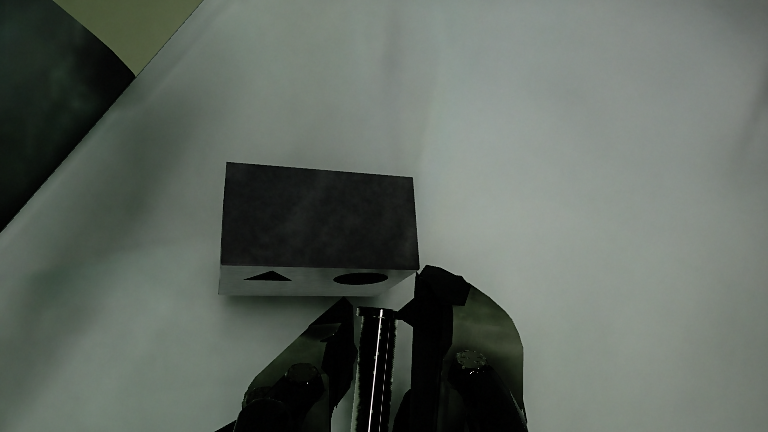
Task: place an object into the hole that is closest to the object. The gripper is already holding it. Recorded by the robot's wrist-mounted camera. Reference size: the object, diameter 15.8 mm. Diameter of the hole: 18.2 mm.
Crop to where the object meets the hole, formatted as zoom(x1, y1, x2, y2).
zoom(280, 212, 500, 432)
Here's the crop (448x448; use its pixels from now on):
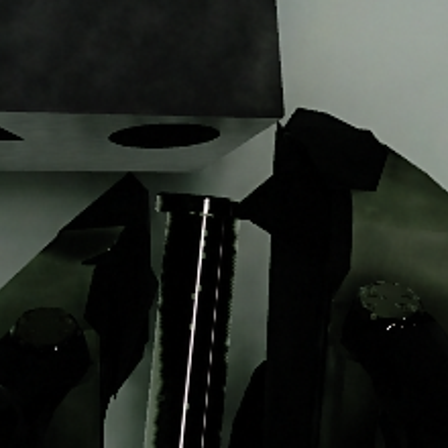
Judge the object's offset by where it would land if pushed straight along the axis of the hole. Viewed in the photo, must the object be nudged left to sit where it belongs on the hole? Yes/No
Yes
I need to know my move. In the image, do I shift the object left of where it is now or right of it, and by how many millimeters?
Left of it, 6.3 mm
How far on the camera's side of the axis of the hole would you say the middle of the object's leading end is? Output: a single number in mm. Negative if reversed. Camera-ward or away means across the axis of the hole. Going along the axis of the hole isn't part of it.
-2.1
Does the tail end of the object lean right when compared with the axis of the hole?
No
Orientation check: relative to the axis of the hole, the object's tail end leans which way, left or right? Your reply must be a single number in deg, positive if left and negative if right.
8
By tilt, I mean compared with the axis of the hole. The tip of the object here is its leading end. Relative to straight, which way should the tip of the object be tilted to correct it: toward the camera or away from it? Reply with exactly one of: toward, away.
away
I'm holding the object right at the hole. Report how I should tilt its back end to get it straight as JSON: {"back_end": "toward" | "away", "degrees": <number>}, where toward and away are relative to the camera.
{"back_end": "toward", "degrees": 8}
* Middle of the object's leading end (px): (205, 197)
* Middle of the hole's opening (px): (164, 136)
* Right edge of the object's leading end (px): (253, 201)
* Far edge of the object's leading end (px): (205, 198)
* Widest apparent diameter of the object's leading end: 97 px
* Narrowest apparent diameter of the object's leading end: 3 px
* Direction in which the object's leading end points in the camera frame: [0.09, -0.97, 0.20]
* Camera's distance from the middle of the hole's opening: 17.5 cm
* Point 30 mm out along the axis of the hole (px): (171, 326)
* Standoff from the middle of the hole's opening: 9.9 mm
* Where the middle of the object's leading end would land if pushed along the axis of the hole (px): (202, 137)
